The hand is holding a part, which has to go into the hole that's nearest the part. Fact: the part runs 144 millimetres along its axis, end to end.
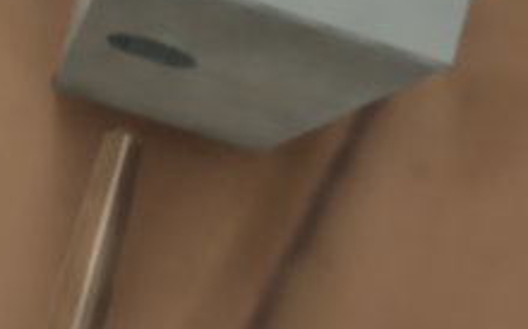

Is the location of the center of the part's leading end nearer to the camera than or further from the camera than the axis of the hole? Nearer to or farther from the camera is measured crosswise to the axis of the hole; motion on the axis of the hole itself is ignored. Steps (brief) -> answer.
Leading end at [128, 129], hole at [153, 51]
Gap along the axis ≈ 10.5 mm
Pushed straight in, it lands at [149, 57]
Its miss has a component of 6.8 px further from the camera
Scale that way ≈ 1.55 px/mm
Offset = 6.8 / 1.55 = 4.4 mm
So: further
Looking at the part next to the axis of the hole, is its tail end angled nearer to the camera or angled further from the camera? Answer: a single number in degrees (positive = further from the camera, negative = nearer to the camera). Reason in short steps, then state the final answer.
If it were straight, the part would be seen about 81° from end-on
It's seen about 81° from end-on
Its tail end leans 81 - 81 = 0°
So: 0
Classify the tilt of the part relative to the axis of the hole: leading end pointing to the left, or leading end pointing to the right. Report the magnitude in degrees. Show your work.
Leading end at [128, 129]
20 mm back along its center line: [90, 271]
If it were straight, that would be at [87, 270]
The difference has a component of 3.5 px to the right
At about 7.38 px/mm, that's 3.5 / 7.38 = 0.5 mm
Its tail end leans asin(0.5 / 20) = 1° that way, so its leading end points to the left
So: 1 deg left
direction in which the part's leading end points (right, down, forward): [0.25, -0.96, 0.09]
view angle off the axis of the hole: 78 deg
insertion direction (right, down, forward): [0.27, -0.96, 0.10]
